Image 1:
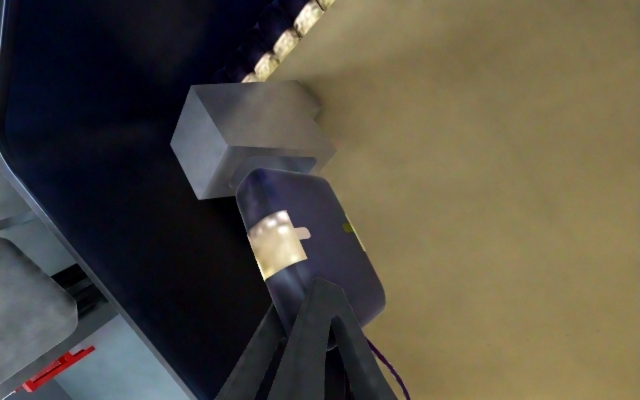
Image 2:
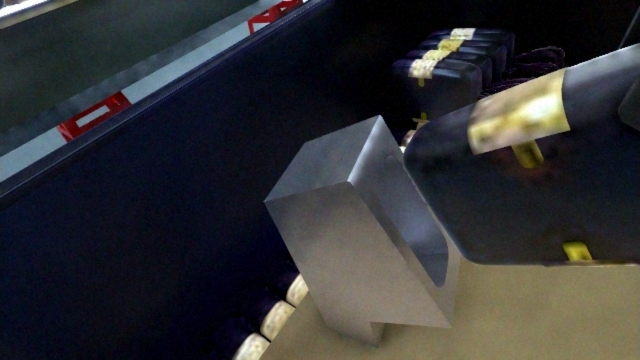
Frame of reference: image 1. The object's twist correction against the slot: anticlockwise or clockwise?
The twist correction is anticlockwise.
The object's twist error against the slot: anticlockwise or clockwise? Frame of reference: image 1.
The twist error is clockwise.
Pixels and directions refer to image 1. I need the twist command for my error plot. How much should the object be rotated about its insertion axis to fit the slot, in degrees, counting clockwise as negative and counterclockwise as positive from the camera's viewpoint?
4.8°
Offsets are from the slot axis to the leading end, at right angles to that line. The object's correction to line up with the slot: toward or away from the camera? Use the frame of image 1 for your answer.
Away
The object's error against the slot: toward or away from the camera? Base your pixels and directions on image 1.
Toward
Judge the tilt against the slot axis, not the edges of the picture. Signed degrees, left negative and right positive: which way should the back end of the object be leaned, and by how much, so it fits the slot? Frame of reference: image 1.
+8.2°
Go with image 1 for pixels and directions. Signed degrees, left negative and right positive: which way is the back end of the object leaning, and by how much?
-8.2°
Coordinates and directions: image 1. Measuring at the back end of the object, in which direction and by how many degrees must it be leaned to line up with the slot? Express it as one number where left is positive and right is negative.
-8.2°
